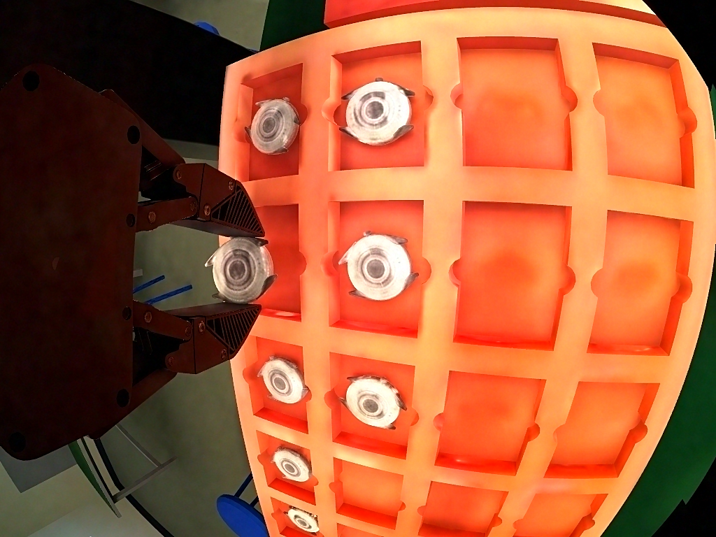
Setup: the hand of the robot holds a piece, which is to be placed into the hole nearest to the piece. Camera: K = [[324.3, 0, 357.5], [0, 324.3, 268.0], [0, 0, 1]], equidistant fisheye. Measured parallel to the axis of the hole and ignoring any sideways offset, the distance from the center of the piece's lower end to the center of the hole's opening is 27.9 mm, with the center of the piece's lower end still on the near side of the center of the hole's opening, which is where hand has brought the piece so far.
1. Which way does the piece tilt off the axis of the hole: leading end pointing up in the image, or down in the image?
Down

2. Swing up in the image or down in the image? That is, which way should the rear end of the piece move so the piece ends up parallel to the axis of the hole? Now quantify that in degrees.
8.0° down

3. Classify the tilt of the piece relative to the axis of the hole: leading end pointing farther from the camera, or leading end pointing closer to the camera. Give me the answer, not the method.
Farther

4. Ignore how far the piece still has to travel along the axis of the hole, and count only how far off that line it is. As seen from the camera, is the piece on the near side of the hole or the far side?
near

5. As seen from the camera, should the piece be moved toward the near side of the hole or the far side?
far

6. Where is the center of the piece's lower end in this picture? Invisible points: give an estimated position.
(245, 270)

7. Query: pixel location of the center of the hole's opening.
(265, 262)

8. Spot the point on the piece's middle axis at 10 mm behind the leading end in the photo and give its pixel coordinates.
(237, 270)

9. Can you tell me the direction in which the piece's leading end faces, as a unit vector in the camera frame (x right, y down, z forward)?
[0.17, 0.03, 0.99]

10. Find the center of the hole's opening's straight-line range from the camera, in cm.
23.5 cm

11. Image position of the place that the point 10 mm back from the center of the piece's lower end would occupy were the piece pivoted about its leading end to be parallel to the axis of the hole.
(234, 273)

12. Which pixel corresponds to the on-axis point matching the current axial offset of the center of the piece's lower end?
(238, 269)
